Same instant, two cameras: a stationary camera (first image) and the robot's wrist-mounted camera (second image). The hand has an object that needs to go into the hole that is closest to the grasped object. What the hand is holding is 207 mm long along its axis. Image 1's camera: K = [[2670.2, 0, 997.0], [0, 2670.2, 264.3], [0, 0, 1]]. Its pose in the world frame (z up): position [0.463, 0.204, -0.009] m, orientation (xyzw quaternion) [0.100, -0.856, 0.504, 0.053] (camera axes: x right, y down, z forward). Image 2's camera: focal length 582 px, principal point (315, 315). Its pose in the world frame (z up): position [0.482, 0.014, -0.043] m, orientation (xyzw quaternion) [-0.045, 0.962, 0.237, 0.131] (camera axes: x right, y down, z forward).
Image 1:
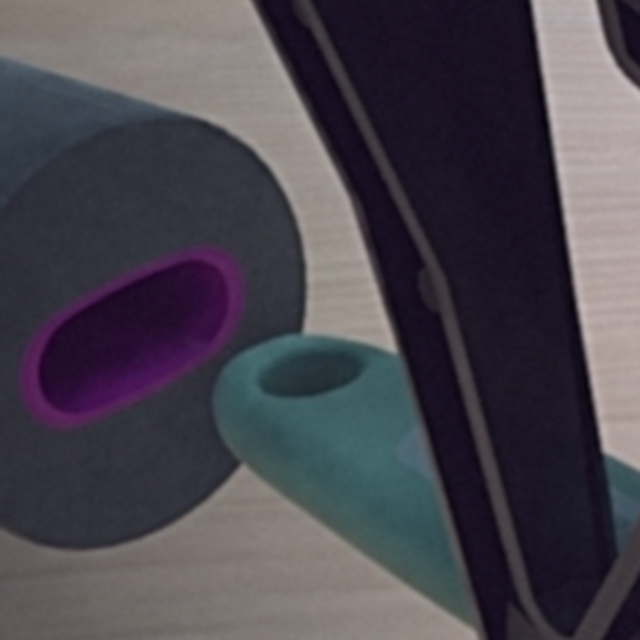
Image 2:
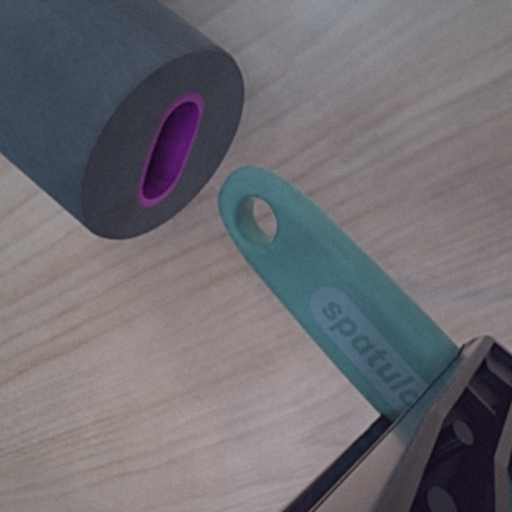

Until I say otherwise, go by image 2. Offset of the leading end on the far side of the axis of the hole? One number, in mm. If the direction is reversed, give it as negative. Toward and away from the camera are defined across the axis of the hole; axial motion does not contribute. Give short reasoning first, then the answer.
Image 2: leading end at (228, 178), hole at (170, 152)
Image 1: leading end at (254, 369), hole at (136, 335)
Let g be the gap along the axis, d the offset away from image 2's camera, and s the offset downward in image 2
s ≈ -2.6 mm
In image 2 it looks 8.9 mm out along the axis: 0.87 g + 0.49 d + 0.01 s = 8.9
In image 1 it looks -0.8 mm across the axis (down is positive): 0.99 d + 0.15 s = -0.8
Solving: g = 10.5 mm, d = -0.4 mm
So: -0.4
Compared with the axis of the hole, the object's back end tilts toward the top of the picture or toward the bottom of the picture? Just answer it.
Down
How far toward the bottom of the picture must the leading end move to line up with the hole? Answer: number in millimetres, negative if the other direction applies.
2.6
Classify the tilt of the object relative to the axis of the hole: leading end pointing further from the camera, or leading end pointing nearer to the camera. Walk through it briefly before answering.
If it were straight, the object would be seen about 66° from end-on
It's seen about 71° from end-on
Its back end leans 71 - 66 = 5° further from the camera, so its leading end points nearer to the camera
So: Nearer
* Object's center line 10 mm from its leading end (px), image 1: (328, 412)
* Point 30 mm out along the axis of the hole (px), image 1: (412, 441)
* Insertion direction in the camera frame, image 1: [-0.82, -0.24, 0.52]
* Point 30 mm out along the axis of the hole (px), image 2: (314, 271)
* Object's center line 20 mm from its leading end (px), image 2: (317, 273)
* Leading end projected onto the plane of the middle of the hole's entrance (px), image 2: (179, 139)
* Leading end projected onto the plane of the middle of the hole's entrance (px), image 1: (163, 334)
